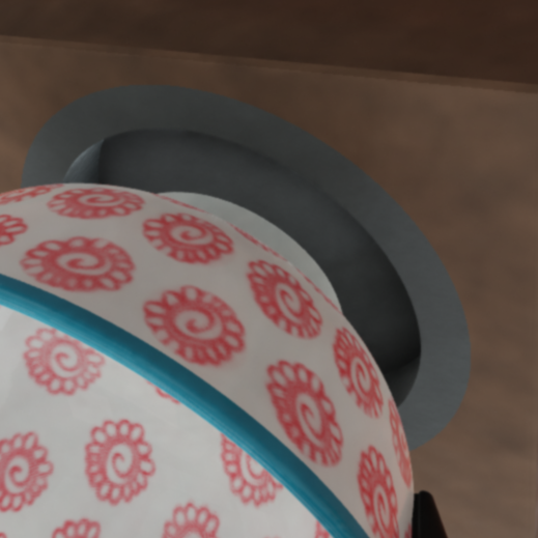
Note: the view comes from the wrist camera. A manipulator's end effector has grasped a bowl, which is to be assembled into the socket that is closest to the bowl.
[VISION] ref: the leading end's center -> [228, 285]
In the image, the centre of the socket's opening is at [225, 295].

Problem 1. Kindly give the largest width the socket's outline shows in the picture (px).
407 px
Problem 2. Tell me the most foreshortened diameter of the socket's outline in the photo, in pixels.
244 px
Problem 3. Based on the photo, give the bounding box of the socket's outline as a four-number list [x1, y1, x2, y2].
[57, 129, 420, 433]
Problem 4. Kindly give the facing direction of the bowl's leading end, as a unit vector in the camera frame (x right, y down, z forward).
[0.49, -0.68, 0.54]
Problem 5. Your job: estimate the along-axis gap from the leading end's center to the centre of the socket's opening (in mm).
4 mm
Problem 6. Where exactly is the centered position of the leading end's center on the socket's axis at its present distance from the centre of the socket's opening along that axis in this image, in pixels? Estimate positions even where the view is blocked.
[215, 308]
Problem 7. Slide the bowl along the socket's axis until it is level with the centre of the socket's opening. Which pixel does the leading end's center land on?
[237, 271]
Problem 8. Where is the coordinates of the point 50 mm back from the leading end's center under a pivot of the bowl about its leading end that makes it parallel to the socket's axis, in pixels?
[95, 475]
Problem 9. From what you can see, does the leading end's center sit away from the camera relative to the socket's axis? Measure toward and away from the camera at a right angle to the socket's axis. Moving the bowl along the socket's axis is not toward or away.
No
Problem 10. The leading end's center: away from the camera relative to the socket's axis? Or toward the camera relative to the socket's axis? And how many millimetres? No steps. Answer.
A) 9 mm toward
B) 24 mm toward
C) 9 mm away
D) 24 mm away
A
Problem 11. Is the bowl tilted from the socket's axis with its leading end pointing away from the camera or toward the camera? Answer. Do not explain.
Toward
